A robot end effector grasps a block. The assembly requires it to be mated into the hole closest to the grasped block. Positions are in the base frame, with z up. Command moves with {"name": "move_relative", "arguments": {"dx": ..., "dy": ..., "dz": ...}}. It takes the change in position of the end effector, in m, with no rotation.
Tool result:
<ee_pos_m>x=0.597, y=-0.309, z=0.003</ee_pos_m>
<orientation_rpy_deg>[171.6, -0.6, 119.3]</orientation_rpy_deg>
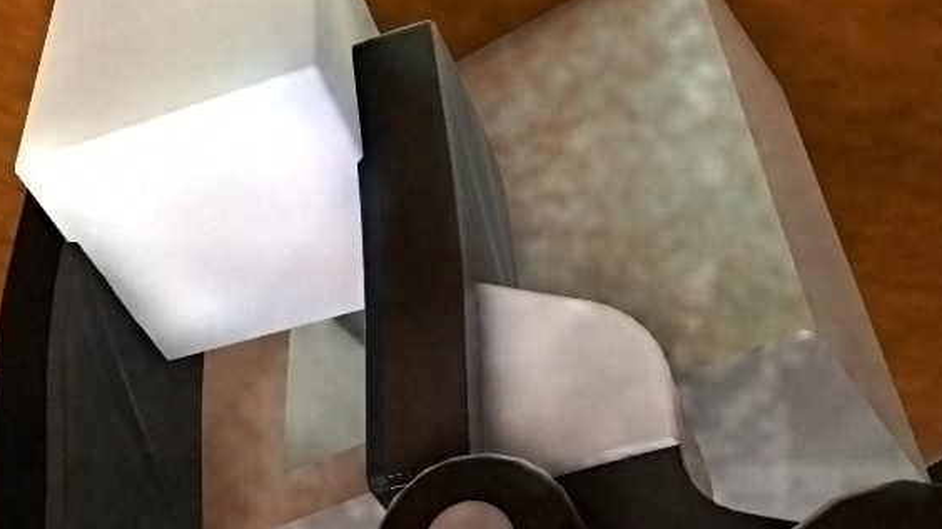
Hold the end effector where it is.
{"name": "move_relative", "arguments": {"dx": 0.000, "dy": 0.000, "dz": 0.000}}
